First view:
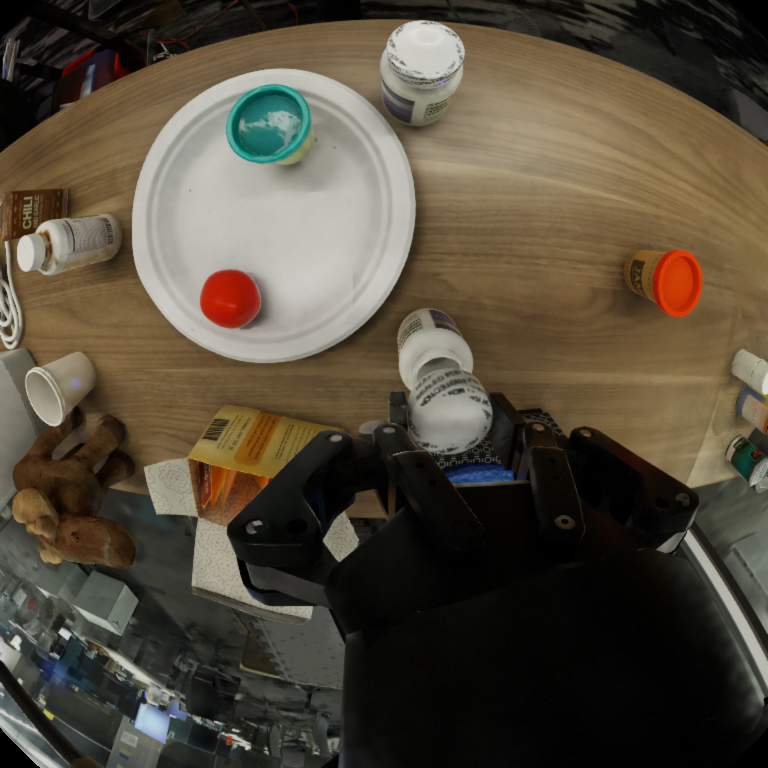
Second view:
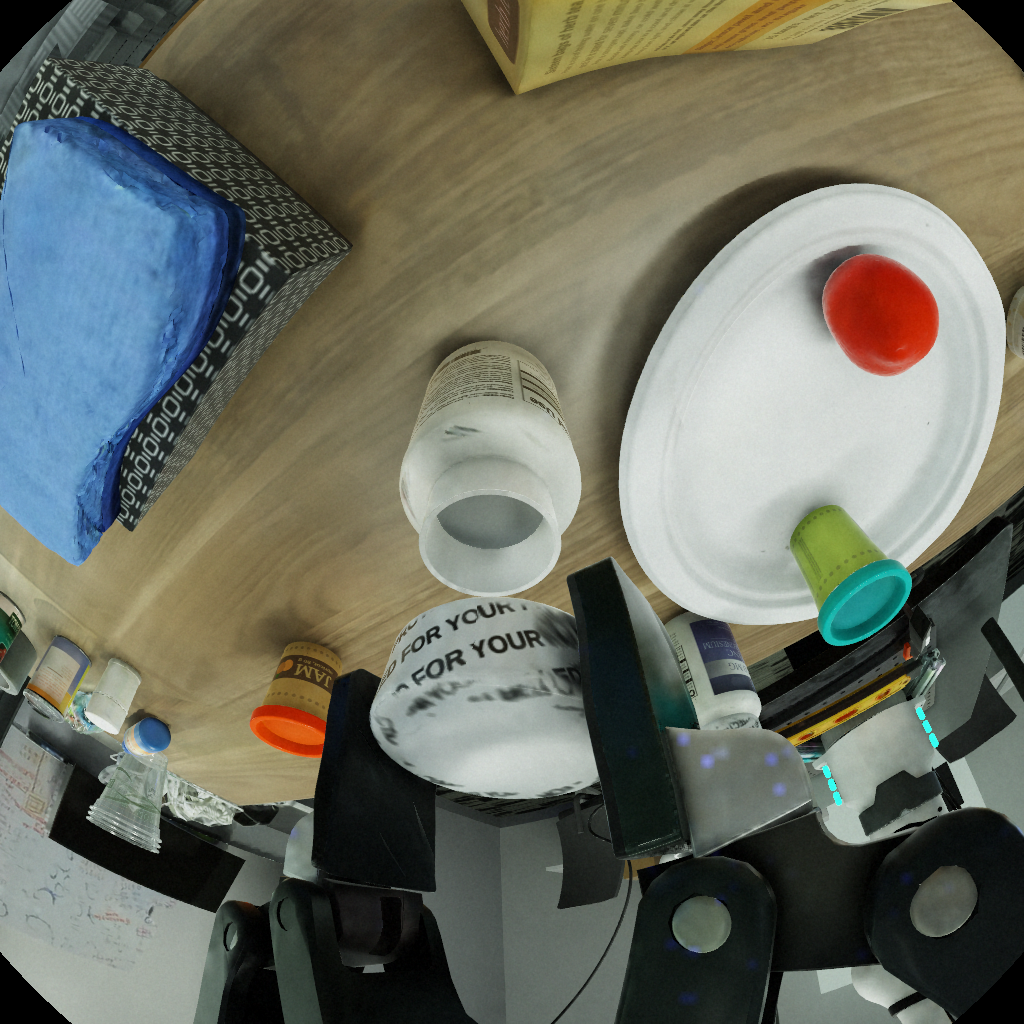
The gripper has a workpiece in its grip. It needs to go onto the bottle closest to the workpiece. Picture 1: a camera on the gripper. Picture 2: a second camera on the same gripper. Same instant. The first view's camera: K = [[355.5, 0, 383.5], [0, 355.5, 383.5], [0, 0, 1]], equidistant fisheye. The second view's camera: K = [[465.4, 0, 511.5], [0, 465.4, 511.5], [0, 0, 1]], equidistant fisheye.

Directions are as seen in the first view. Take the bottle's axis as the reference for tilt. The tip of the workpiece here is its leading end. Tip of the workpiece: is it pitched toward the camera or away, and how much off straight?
Toward, 7°
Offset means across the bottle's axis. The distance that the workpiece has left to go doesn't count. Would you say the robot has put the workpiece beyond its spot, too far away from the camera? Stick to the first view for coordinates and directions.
No
